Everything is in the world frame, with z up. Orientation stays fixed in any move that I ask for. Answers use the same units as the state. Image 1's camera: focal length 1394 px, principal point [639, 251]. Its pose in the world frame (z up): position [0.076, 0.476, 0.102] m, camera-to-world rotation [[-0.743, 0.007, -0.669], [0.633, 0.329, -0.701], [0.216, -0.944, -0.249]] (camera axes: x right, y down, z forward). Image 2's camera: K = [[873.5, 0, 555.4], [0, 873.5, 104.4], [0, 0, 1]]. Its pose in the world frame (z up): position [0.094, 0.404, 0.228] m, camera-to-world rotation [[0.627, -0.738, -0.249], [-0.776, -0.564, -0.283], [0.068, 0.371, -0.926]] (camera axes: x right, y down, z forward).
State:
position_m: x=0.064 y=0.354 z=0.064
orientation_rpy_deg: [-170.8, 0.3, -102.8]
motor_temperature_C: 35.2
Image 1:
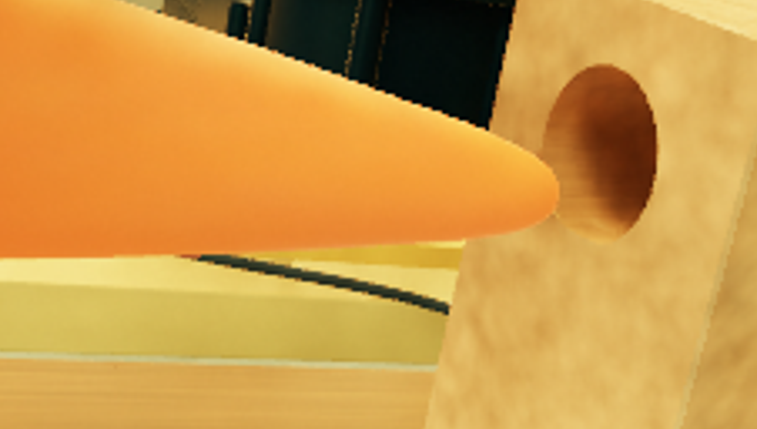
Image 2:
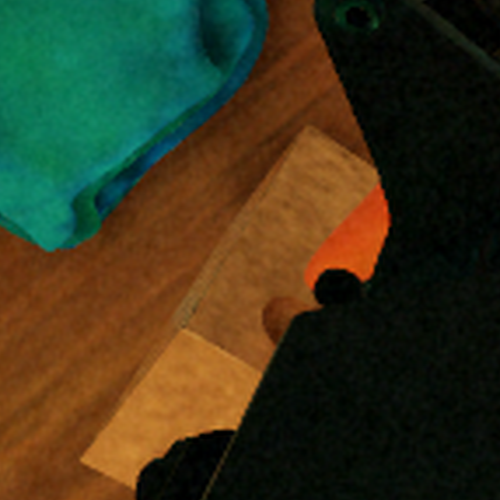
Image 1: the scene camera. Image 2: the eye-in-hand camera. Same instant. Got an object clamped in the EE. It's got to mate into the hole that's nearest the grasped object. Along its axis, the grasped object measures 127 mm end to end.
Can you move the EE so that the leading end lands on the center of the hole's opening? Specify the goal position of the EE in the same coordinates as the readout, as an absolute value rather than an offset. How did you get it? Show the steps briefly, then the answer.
Now at x=0.064 y=0.354 z=0.064
Move by x=-0.008 y=-0.005 z=0.003
x: 0.064 - 0.008 = 0.056
y: 0.354 - 0.005 = 0.349
z: 0.064 + 0.003 = 0.067
Answer: x=0.056 y=0.349 z=0.067

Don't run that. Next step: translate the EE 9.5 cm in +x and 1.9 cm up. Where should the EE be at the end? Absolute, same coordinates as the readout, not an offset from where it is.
x=0.159 y=0.354 z=0.083
